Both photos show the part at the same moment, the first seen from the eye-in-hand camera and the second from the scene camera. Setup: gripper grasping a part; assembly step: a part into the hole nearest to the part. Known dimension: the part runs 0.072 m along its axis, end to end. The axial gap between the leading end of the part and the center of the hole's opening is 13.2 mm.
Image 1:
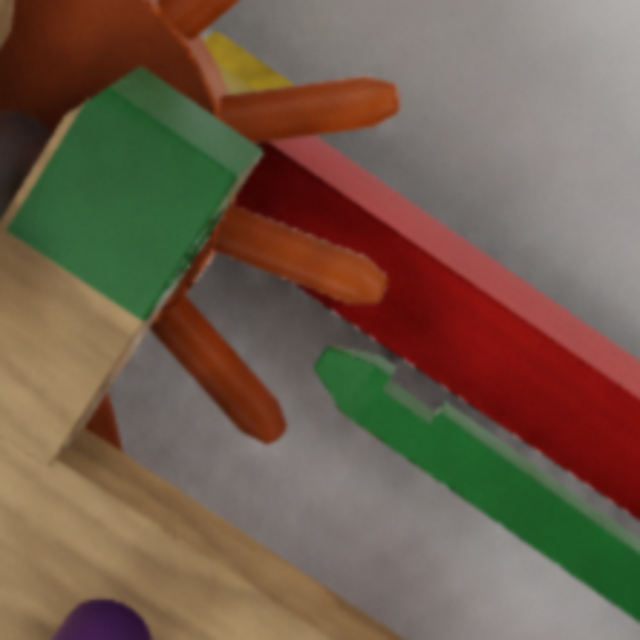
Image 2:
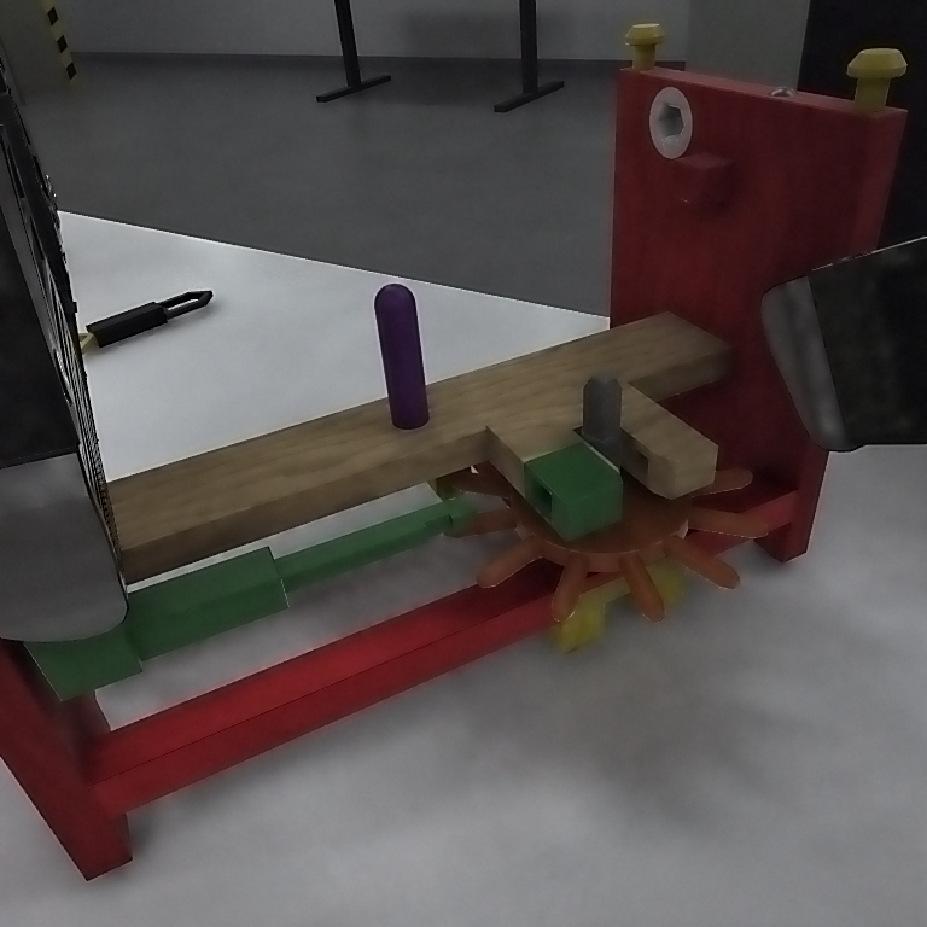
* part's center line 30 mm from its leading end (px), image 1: [616, 564]

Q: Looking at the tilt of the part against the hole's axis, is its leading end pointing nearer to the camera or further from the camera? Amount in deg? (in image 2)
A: nearer, 0.4°
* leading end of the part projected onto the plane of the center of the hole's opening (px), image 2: [538, 483]
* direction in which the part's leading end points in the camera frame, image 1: [-0.80, -0.58, -0.15]
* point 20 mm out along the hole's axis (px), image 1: [401, 382]
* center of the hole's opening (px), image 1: [196, 246]
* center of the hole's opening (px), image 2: [541, 498]
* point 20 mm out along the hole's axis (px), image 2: [445, 536]

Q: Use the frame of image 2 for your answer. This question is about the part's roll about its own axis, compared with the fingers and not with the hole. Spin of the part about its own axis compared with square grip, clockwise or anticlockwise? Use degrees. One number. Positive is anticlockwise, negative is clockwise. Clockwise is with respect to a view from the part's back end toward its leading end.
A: -7.3
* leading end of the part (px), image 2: [475, 507]
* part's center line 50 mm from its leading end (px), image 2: [195, 606]
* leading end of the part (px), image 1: [320, 355]
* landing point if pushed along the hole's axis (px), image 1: [182, 264]

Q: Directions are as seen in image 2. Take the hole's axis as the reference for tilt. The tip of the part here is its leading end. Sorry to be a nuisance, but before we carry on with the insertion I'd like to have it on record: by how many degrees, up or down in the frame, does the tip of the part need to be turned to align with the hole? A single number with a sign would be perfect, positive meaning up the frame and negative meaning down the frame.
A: +1.7°

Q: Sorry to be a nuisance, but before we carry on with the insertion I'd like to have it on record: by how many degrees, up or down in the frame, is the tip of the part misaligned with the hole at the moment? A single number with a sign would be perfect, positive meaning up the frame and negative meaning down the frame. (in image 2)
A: -1.7°
